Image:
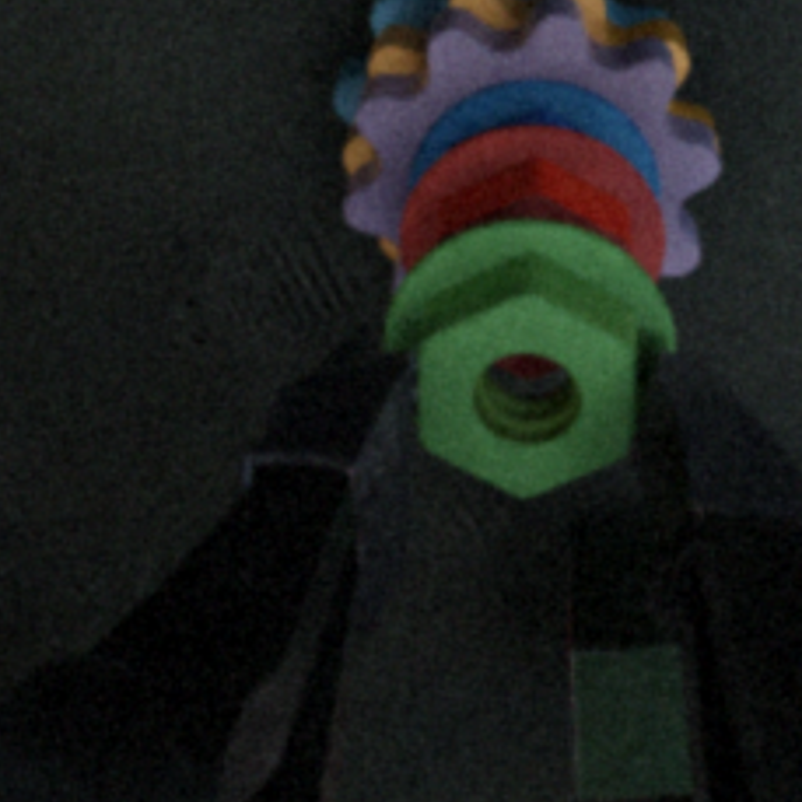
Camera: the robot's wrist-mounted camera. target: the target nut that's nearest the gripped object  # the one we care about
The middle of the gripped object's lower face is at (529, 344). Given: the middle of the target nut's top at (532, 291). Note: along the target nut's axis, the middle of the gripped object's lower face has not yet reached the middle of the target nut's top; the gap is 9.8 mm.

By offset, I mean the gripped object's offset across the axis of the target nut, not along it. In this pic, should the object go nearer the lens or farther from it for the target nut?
Nearer

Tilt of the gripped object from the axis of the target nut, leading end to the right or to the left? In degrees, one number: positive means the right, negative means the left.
+2
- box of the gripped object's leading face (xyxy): [384, 214, 674, 464]
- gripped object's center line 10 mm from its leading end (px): (526, 387)
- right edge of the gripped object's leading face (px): (674, 345)
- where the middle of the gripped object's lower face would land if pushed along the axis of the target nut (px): (529, 303)
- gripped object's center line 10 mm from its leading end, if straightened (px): (529, 390)
